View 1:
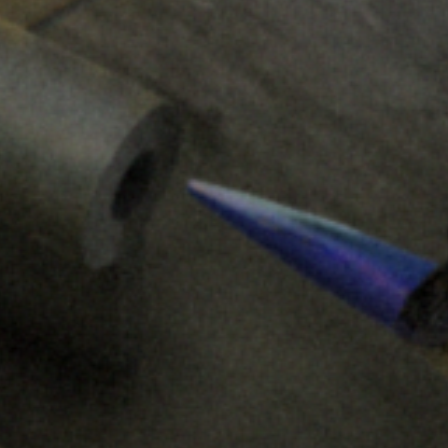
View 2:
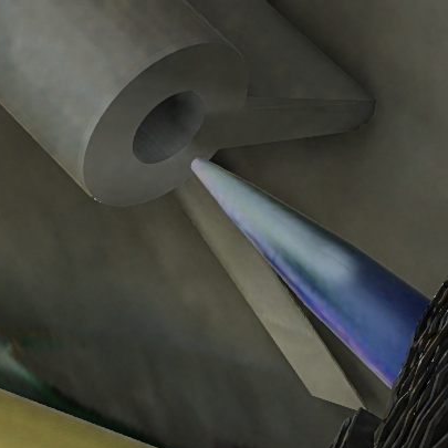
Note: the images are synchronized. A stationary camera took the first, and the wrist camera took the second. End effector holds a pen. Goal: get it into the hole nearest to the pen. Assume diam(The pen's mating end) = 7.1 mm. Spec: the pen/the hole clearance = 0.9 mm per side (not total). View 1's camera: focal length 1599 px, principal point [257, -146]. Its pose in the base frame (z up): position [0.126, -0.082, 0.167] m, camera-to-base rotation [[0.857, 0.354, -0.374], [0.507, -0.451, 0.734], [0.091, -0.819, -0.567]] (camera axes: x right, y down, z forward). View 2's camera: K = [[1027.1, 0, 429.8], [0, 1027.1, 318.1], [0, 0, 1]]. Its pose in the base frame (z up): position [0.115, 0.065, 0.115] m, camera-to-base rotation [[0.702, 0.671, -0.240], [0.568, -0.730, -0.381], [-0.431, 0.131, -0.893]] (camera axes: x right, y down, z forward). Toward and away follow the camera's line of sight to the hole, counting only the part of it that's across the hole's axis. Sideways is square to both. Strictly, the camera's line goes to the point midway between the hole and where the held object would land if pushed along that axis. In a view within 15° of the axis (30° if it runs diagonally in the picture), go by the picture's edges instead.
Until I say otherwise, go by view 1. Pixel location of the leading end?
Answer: [188, 184]

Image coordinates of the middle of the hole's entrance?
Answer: [134, 185]

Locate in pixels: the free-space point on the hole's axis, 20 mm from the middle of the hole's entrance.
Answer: [288, 266]

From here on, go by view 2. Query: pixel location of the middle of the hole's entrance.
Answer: [169, 128]

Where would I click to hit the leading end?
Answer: [195, 161]

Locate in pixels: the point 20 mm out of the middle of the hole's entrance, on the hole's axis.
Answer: [307, 263]

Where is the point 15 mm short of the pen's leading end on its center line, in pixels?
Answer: [312, 260]

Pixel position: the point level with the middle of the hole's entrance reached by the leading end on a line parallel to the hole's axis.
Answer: [151, 119]

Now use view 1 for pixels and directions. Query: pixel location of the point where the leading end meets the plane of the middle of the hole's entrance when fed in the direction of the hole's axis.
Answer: [140, 160]

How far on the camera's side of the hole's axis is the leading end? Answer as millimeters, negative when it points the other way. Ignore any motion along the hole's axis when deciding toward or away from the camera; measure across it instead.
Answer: 2

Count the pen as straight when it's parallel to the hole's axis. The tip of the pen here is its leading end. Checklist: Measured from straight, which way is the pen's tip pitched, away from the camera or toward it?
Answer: The tip is pitched 4° toward the camera.

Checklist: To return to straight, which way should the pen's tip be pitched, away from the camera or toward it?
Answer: The tip should be pitched 4° away from the camera.

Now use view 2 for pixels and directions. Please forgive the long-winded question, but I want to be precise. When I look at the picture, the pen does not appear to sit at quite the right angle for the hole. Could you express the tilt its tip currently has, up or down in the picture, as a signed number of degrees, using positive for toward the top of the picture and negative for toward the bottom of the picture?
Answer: -4°

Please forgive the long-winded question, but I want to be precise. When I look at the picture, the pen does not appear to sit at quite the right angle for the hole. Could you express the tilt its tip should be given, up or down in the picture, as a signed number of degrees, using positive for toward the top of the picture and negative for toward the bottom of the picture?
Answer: +4°

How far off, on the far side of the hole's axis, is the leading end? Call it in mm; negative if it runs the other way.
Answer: -3

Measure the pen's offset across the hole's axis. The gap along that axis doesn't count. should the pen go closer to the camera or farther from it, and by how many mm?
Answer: farther from the camera, 3 mm
